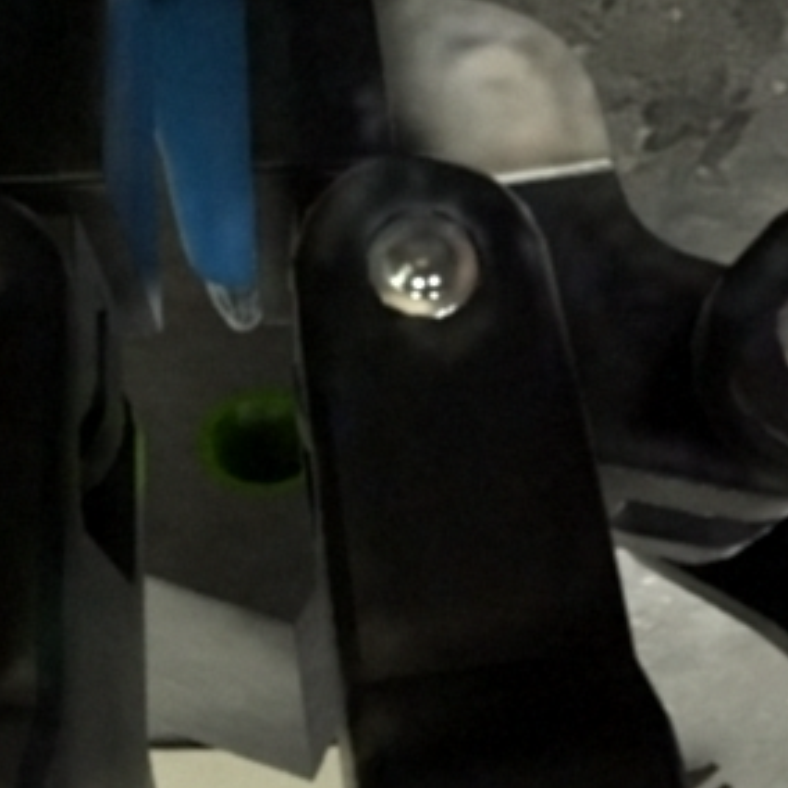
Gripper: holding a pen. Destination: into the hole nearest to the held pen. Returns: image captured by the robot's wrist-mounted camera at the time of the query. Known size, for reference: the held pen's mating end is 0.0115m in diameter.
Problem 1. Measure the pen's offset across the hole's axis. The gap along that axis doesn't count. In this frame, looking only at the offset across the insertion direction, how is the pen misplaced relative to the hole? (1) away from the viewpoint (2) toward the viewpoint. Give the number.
1
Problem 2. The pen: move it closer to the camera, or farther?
Closer
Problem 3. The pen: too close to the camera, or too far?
Too far
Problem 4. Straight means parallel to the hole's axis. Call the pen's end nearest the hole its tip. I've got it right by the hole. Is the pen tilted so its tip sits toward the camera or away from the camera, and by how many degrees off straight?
Tip away from the camera, 11°
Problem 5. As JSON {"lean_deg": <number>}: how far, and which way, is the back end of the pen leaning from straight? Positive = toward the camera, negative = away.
{"lean_deg": 11}
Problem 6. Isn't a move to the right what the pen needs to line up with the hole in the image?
Yes
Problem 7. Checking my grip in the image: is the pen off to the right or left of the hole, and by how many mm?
Left, 1 mm
